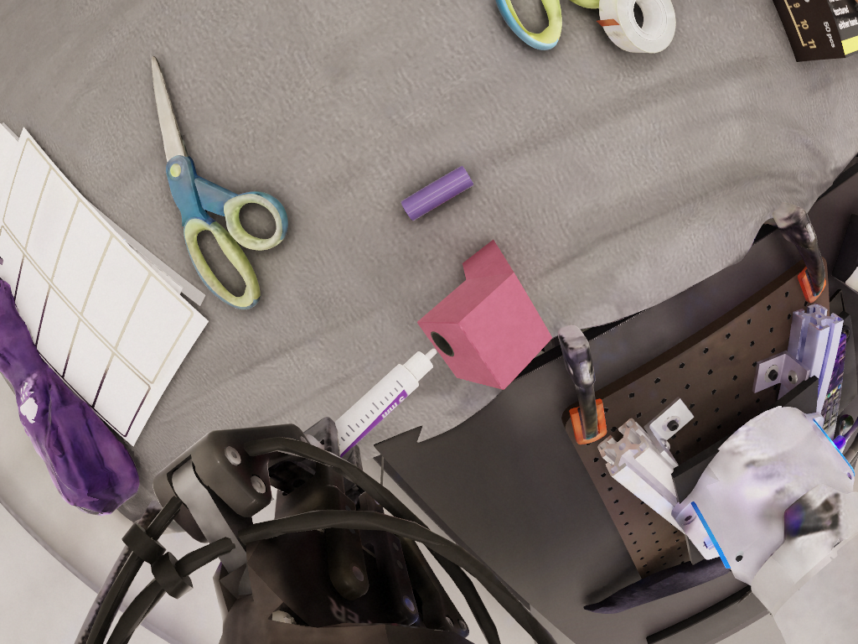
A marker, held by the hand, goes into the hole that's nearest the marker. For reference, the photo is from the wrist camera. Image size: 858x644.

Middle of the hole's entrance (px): x=442, y=344
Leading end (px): x=435, y=349
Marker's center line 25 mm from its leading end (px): x=401, y=381
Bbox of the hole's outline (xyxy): [432, 332, 452, 355]
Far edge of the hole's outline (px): x=438, y=347
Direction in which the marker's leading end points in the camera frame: [0.70, -0.64, 0.31]
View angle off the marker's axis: 74°
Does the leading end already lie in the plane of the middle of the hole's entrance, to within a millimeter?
No
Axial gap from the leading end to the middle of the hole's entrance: 8.0 mm
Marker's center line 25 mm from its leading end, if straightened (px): x=400, y=381
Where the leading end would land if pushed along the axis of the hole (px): x=446, y=339
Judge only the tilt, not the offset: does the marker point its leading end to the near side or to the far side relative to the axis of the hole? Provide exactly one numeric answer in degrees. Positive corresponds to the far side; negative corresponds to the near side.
-1
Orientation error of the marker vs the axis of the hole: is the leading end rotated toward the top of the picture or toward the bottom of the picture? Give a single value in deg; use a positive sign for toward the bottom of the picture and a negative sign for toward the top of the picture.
-1
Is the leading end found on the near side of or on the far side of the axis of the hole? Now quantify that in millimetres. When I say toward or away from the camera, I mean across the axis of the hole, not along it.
9.8 mm to the near side
